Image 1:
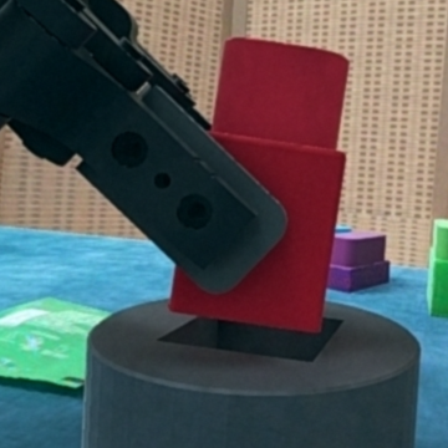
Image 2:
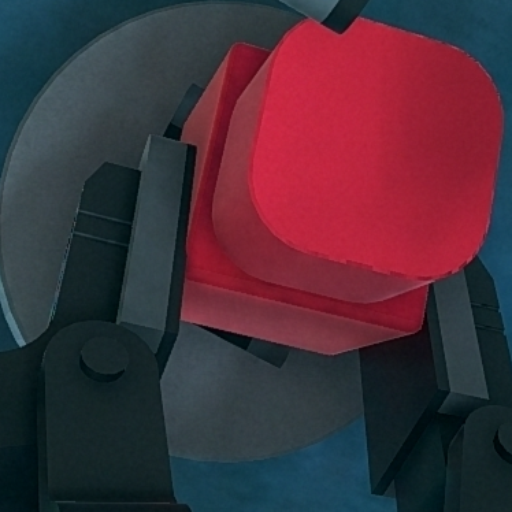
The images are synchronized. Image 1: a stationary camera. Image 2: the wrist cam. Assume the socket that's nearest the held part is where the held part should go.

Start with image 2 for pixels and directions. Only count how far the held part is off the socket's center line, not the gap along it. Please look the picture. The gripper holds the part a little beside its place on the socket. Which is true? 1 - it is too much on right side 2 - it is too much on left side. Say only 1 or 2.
1

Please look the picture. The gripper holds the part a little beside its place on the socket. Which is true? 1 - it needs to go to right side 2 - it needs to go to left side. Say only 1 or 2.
2

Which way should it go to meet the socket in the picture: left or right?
Left

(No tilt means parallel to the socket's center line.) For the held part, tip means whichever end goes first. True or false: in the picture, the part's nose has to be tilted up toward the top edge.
True

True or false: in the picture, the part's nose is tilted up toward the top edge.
False

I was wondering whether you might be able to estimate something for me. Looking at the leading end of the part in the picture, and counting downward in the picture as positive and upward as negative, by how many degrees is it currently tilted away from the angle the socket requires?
+5°

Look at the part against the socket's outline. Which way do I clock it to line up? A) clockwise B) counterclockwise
A

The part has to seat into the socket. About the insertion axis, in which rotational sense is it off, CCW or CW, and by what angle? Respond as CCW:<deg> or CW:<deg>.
CCW:14

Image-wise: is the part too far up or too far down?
Too far down
